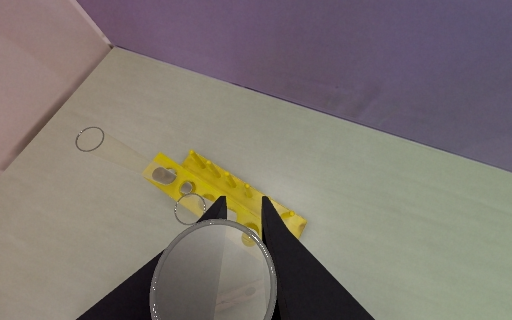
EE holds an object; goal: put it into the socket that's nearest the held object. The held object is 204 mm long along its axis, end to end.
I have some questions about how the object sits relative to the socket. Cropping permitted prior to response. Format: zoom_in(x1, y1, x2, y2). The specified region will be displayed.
zoom_in(220, 190, 320, 290)
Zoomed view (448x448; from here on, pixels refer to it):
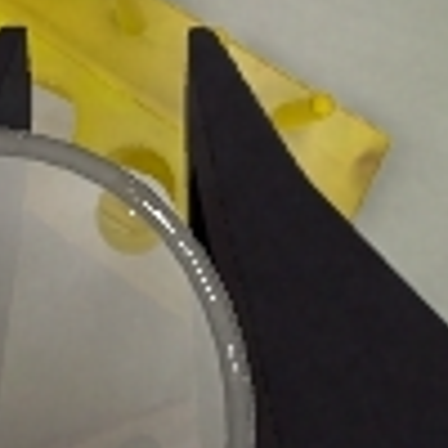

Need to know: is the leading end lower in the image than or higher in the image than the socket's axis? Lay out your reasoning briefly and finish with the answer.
Leading end at [134, 212], socket at [134, 189]
Gap along the axis ≈ 3.1 mm
Pushed straight in, it lands at [135, 211]
Its miss has a component of 21.9 px down in the image
Scale that way ≈ 4.05 px/mm
Offset = 21.9 / 4.05 = 5.4 mm
So: Lower

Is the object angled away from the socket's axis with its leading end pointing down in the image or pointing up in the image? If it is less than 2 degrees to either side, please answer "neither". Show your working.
Leading end at [134, 212]
50 mm back along its center line: [128, 220]
If it were straight, that would be at [126, 223]
The difference has a component of 2.3 px up in the image
At about 5.28 px/mm, that's 2.3 / 5.28 = 0.4 mm
Its back end leans asin(0.4 / 50) = 0° that way
So: neither

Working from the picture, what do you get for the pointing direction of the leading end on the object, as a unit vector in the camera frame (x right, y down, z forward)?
[0.00, 0.35, 0.94]

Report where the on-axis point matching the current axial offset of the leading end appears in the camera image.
[134, 189]
